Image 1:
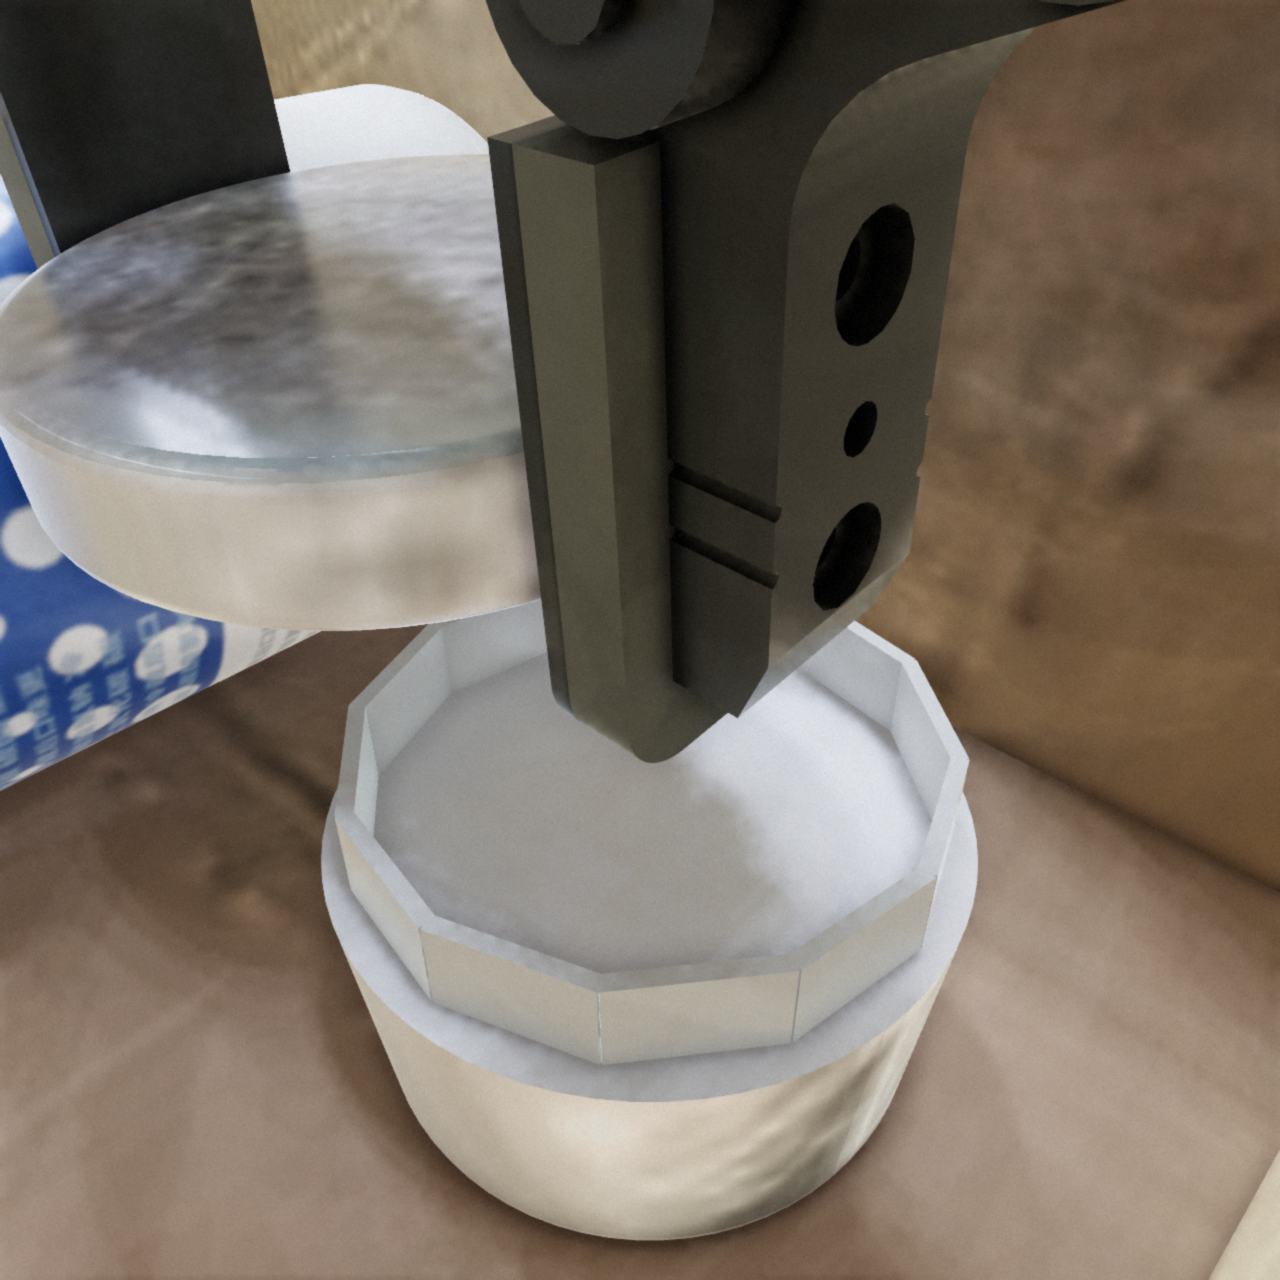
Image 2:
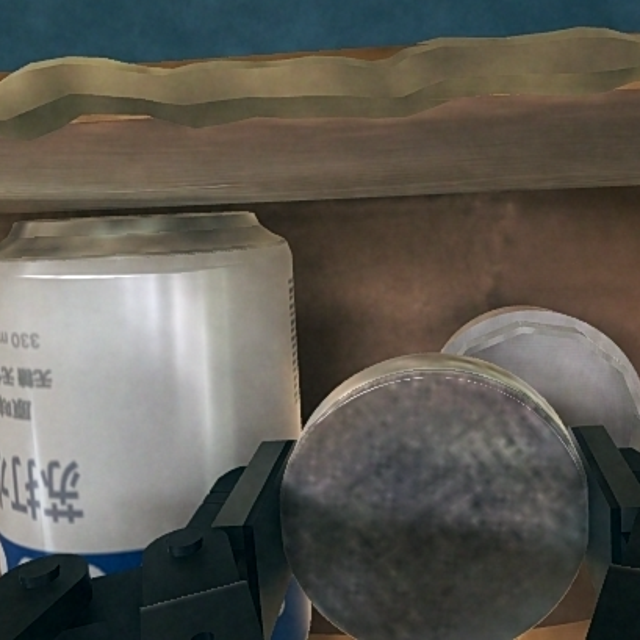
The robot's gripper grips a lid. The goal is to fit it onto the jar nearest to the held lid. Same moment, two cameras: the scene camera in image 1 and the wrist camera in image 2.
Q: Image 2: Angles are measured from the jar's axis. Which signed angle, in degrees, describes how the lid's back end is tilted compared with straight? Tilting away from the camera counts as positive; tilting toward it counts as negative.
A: +3.9°
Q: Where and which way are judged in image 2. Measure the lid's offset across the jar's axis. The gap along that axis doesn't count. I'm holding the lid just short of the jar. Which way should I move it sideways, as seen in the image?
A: Right.
